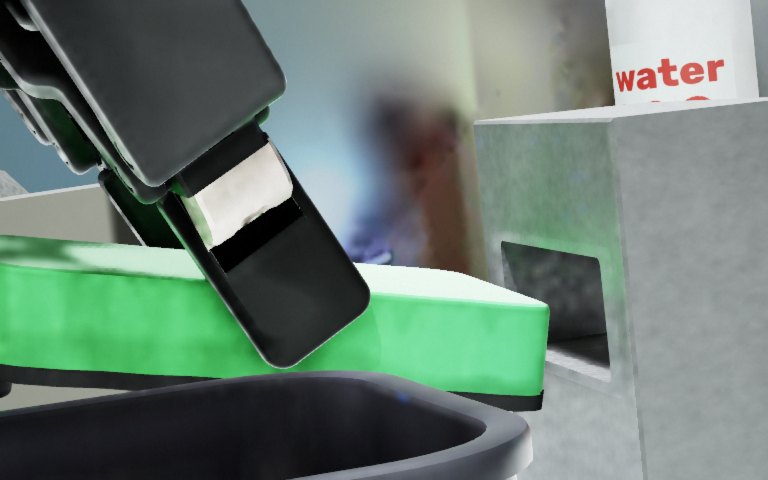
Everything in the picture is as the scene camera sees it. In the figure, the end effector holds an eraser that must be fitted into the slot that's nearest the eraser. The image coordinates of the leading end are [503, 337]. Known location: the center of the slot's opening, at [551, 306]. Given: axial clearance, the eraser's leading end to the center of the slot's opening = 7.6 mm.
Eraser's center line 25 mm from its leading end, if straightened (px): [382, 354]
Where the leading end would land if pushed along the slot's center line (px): [539, 332]

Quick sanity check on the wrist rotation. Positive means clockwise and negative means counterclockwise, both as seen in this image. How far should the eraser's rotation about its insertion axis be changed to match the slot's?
-3°

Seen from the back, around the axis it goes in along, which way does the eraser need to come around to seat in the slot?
Counterclockwise

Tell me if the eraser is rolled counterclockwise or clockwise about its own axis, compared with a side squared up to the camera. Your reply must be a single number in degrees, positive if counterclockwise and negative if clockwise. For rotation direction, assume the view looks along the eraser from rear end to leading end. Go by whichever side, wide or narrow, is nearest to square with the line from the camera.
-8

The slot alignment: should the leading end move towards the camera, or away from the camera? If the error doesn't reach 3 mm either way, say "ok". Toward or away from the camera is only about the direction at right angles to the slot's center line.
Towards

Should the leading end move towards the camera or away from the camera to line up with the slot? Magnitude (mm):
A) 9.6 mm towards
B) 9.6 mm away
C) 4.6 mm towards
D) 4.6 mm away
A

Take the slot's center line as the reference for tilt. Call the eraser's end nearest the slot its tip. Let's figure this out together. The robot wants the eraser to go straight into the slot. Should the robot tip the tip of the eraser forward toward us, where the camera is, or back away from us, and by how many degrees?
Forward toward us, 6 degrees.

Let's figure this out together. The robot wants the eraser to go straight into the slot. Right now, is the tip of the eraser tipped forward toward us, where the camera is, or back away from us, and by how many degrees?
Back away from us, 6 degrees.

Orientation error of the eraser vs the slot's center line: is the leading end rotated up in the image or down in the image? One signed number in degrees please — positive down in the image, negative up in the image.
+11

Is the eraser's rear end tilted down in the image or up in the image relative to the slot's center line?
Up
